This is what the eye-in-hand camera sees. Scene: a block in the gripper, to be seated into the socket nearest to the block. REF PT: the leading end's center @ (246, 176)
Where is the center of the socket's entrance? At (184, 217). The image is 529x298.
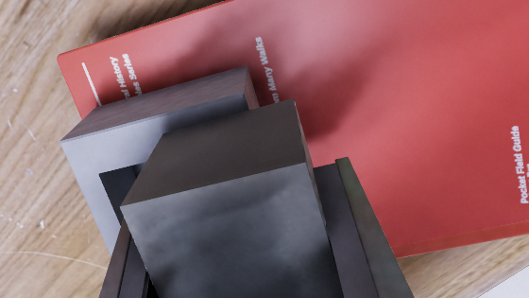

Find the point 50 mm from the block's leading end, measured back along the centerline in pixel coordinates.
(238, 256)

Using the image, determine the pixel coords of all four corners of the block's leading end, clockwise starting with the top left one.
(162, 133), (293, 98), (328, 218), (204, 244)

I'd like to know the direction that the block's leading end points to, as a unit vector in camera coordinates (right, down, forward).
[0.12, -0.30, 0.95]

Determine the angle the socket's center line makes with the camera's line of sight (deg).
35.7 degrees

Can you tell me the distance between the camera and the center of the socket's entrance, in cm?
19.3 cm

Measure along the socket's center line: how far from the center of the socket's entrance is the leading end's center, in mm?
1.7 mm

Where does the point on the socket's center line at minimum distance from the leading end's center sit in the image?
(183, 219)

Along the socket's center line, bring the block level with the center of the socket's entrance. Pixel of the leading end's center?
(246, 174)

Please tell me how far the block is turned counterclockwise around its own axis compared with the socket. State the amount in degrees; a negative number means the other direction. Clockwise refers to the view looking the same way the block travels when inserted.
0.9

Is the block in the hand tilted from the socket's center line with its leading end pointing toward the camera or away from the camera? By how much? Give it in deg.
Away, 0.8 degrees

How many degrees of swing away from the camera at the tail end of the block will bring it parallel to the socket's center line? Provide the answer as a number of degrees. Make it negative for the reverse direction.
0.8

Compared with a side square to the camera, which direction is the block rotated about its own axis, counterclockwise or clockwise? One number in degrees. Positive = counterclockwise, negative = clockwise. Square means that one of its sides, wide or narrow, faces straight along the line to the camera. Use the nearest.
21.6

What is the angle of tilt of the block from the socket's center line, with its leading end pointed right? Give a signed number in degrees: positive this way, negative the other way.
0.8

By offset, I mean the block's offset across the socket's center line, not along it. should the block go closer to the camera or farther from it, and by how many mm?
farther from the camera, 26.5 mm

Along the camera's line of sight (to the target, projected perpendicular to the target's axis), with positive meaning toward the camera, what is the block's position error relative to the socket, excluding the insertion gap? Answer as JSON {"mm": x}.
{"mm": 26.5}
